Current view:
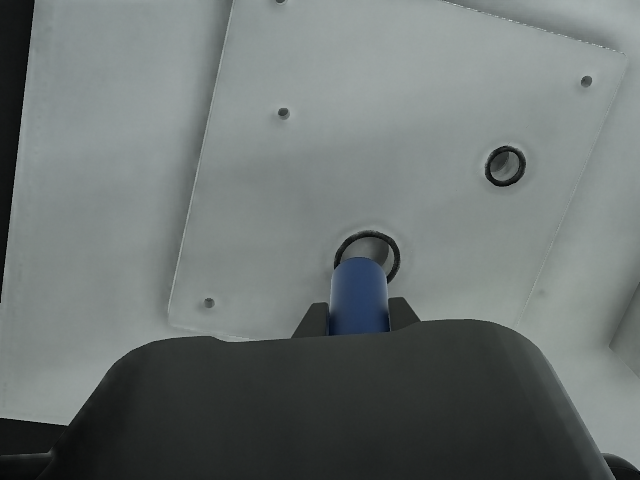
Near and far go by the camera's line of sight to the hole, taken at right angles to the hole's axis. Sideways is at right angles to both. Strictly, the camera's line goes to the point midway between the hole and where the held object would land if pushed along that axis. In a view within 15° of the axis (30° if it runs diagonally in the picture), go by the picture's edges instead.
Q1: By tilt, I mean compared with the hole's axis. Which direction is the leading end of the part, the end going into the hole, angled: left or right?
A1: right
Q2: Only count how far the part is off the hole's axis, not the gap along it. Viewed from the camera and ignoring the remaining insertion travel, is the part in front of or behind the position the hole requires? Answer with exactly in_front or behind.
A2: in_front
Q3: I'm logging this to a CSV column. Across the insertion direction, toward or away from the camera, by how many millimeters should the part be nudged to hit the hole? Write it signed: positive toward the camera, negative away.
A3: -3.6
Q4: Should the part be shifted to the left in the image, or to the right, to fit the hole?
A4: It should be shifted to the right.
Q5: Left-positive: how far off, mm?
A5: 4.5 mm
